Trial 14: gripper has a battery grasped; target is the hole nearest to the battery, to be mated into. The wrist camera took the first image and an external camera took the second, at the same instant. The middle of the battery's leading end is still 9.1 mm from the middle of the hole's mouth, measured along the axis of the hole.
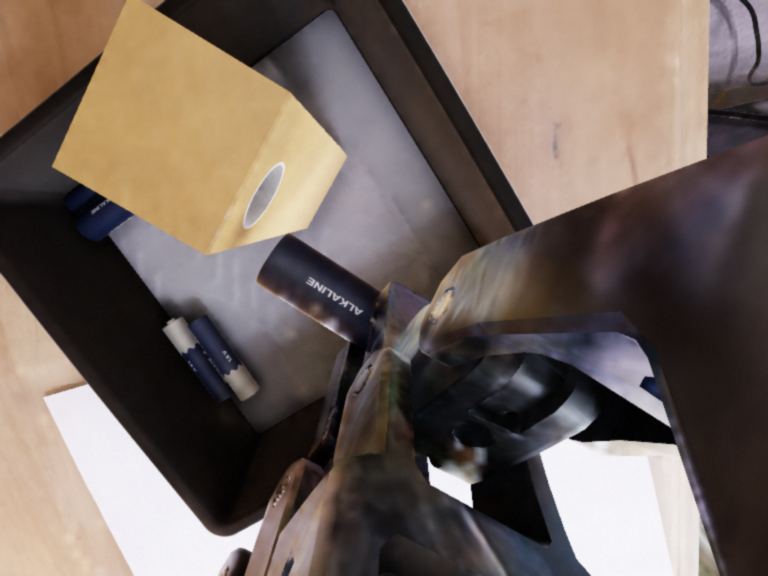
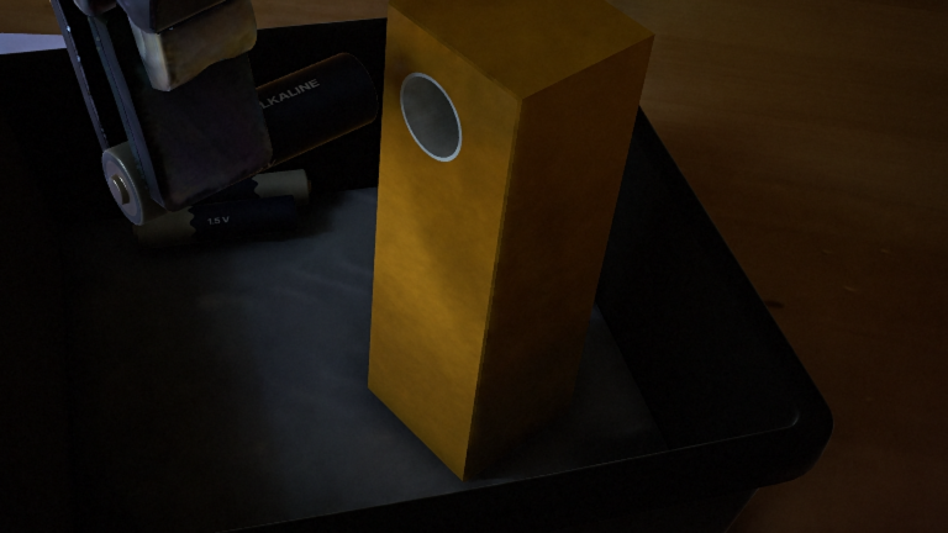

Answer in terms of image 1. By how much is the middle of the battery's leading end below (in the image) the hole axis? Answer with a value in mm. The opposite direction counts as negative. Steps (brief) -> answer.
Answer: Leading end at (271, 257), hole at (264, 196)
Gap along the axis ≈ 9.1 mm
Pushed straight in, it lands at (237, 237)
Its miss has a component of 49.4 px down in the image
Scale that way ≈ 4.27 px/mm
Offset = 49.4 / 4.27 = 11.6 mm
So: 11.6

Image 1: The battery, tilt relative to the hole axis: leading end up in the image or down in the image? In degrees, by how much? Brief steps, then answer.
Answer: Leading end at (271, 257)
20 mm back along its center line: (344, 303)
If it were straight, that would be at (346, 300)
The difference has a component of 3.5 px down in the image
At about 4.22 px/mm, that's 3.5 / 4.22 = 0.8 mm
Its back end leans asin(0.8 / 20) = 2° that way, so its leading end points up in the image
So: 2° up

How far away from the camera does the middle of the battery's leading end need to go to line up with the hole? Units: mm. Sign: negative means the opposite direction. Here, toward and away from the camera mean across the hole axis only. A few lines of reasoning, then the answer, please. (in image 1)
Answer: Image 1: leading end at (271, 257), hole at (264, 196)
Image 2: leading end at (357, 87), hole at (430, 117)
Let g be the gap along the axis, d the offset away from image 1's camera, and s the offset downward in image 1
s ≈ 11.6 mm
In image 1 it looks 8.2 mm out along the axis: 0.97 g + 0.23 d - 0.01 s = 8.2
In image 2 it looks -11.0 mm across the axis (down is positive): 0.54 d - 0.84 s = -11.0
Solving: g = 9.1 mm, d = -2.3 mm
So: 2.3
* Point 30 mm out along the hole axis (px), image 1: (373, 260)
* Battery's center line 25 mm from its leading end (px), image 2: (243, 136)
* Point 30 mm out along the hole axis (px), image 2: (302, 178)
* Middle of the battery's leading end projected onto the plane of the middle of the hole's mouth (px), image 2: (394, 70)
